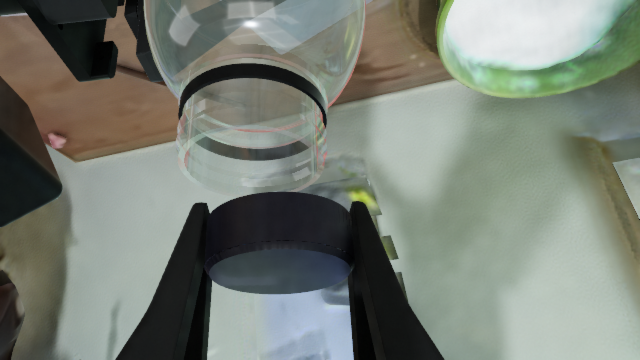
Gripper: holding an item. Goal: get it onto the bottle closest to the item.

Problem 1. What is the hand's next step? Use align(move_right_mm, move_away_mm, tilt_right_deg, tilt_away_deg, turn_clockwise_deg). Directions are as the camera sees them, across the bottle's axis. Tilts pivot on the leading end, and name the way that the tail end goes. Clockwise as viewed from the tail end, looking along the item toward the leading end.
align(-7.6, -14.3, -1, 1, 0)
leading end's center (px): (280, 224)
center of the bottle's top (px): (252, 166)
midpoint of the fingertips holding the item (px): (280, 210)
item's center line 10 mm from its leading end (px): (280, 259)
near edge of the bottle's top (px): (250, 124)
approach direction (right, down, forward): [-0.03, -0.88, 0.48]
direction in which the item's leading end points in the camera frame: [-0.05, -0.88, 0.48]
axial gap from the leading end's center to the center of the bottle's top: 9.6 mm
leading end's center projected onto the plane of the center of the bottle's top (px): (280, 193)
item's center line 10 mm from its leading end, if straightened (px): (279, 259)
